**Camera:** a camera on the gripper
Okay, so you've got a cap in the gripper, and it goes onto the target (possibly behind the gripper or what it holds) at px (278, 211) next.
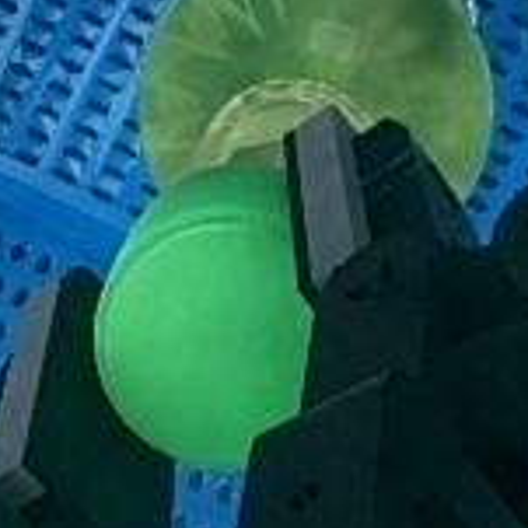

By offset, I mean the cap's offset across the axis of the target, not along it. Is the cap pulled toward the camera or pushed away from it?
pulled
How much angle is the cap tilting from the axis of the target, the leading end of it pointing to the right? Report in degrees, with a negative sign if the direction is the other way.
0
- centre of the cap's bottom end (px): (246, 286)
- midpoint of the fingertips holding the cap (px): (230, 282)
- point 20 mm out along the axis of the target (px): (262, 257)
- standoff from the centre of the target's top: 38.2 mm
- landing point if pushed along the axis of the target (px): (280, 192)
